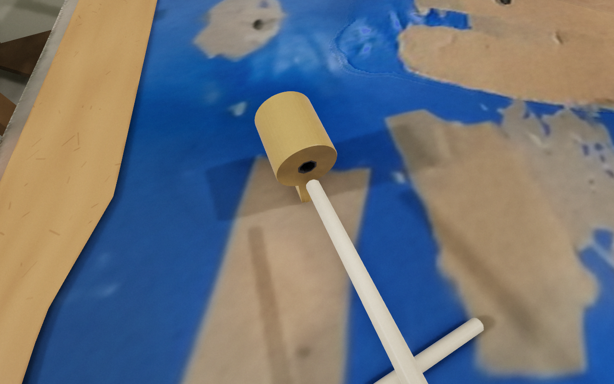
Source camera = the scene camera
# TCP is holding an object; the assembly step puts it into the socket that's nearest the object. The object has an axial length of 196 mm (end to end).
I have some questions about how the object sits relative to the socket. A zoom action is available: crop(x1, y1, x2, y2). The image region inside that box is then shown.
crop(240, 140, 360, 260)
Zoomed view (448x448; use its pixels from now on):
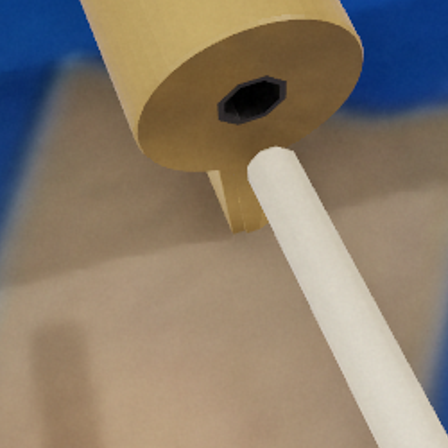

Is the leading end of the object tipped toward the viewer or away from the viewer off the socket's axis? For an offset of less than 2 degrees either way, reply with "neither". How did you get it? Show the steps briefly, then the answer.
If it were straight, the object would be seen about 62° from end-on
It's seen about 54° from end-on
Its back end leans 62 - 54 = 8° toward the viewer, so its leading end points away from the viewer
So: away
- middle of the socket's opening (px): (252, 101)
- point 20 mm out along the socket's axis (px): (312, 231)
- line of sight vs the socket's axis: 59 degrees
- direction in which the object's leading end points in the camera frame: [-0.36, -0.74, 0.57]
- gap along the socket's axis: 9.6 mm
